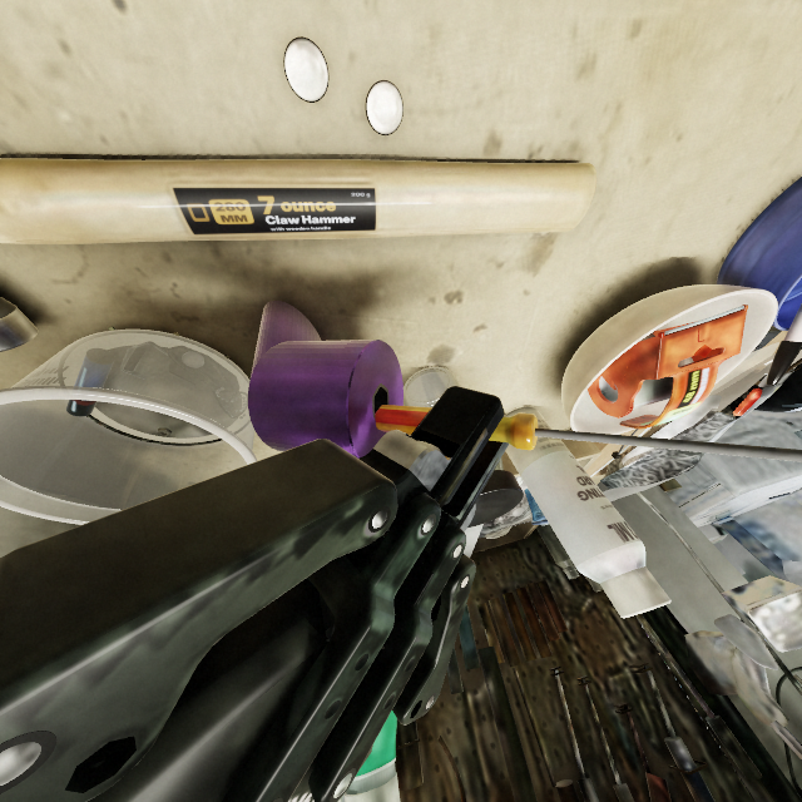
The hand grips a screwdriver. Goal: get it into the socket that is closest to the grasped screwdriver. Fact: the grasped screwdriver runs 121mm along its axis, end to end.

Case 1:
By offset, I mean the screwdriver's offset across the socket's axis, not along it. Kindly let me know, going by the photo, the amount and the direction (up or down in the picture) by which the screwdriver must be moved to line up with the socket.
Up, 7 mm
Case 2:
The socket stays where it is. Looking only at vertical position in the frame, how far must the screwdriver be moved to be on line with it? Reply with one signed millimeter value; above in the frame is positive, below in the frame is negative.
+7 mm
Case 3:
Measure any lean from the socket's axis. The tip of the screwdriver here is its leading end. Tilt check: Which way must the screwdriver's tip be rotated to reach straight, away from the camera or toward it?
The tip must be rotated 13.9° toward the camera.
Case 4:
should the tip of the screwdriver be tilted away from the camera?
no
